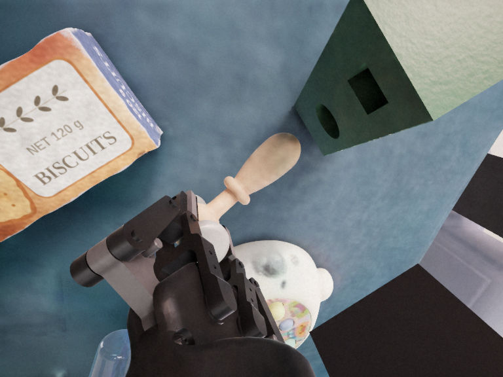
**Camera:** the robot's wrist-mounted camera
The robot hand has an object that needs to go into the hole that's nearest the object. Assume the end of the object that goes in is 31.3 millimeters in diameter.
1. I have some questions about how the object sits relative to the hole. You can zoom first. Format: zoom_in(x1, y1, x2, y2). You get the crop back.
zoom_in(140, 30, 380, 270)
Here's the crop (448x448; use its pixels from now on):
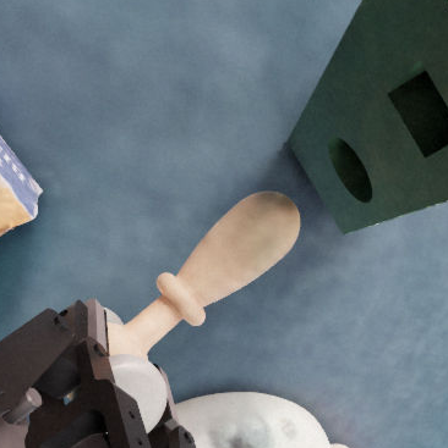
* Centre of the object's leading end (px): (291, 203)
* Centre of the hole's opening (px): (349, 170)
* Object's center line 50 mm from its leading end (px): (208, 274)
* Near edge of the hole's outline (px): (362, 163)
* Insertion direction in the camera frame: [0.86, -0.52, -0.03]
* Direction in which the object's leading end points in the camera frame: [0.75, -0.65, 0.13]
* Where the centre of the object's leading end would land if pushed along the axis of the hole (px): (345, 170)
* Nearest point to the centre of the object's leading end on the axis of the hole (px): (294, 204)
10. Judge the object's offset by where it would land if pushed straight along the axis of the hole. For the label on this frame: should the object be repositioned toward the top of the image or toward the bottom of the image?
Bottom
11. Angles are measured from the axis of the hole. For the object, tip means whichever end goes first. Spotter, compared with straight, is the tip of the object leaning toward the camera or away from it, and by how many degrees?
Away from the camera, 10.3°
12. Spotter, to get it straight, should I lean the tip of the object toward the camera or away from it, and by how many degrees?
Toward the camera, 10.3°
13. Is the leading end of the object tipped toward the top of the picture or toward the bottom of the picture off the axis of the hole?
Up
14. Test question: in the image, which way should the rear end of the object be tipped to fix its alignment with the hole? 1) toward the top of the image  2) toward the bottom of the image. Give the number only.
1
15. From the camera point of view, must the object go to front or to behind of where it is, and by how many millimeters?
To front, 5 mm
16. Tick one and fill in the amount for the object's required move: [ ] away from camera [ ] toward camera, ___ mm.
Toward camera, 5 mm
